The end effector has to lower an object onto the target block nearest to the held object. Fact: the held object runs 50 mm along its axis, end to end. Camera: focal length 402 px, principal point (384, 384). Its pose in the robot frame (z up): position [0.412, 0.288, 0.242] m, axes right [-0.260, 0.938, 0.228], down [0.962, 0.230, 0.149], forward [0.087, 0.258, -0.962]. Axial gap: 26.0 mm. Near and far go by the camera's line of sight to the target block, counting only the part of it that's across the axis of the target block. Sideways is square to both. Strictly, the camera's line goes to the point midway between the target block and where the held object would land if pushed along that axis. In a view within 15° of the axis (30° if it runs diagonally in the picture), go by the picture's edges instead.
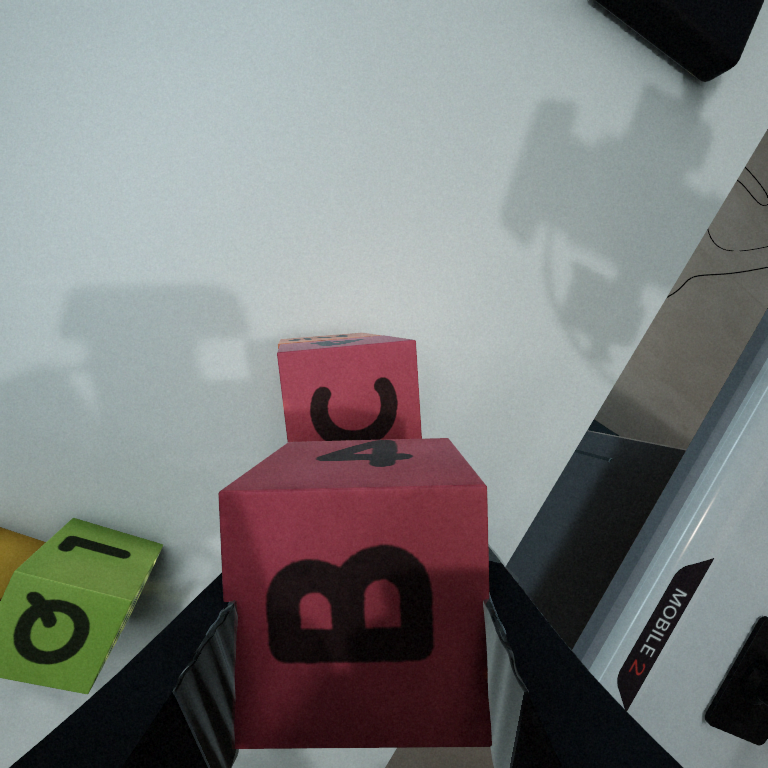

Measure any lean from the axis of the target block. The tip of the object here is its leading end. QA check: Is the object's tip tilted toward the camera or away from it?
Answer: The tip is tilted 12° away from the camera.

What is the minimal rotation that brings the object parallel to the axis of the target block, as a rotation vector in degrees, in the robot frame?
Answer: [-16, 3, 0]

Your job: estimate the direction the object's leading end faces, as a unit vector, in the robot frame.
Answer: [0.04, 0.27, -0.96]

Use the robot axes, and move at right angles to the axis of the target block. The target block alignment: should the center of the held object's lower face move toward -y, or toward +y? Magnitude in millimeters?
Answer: -y, 7.7 mm

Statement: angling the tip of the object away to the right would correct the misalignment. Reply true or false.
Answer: false

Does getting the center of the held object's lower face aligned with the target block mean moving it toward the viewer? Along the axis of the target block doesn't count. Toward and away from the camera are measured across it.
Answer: Yes

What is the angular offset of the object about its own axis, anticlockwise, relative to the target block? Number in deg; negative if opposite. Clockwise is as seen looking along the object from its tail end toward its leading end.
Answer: -3

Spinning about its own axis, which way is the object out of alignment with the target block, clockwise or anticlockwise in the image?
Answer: It's out clockwise.
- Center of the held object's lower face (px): (370, 519)
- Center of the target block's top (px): (355, 414)
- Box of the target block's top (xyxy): [275, 339, 424, 491]
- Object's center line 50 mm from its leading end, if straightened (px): (421, 642)
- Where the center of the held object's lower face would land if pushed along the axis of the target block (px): (356, 486)
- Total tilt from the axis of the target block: 16°
